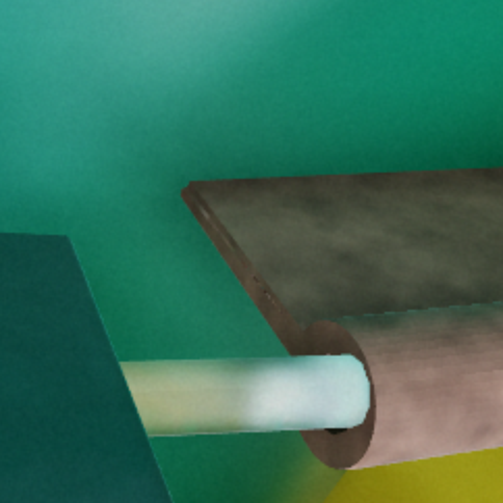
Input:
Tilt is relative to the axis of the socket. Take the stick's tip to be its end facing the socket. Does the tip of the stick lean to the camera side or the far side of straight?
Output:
It leans to the camera side, by 5°.
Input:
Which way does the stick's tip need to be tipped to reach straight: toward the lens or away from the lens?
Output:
Away from the lens, by 5°.
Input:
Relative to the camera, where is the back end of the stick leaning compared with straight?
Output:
Away from the camera
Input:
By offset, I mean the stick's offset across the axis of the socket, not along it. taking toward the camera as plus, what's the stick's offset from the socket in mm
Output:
+5.1 mm
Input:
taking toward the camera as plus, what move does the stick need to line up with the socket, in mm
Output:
-5.1 mm
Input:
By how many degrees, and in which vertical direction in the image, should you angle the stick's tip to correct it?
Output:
4° up
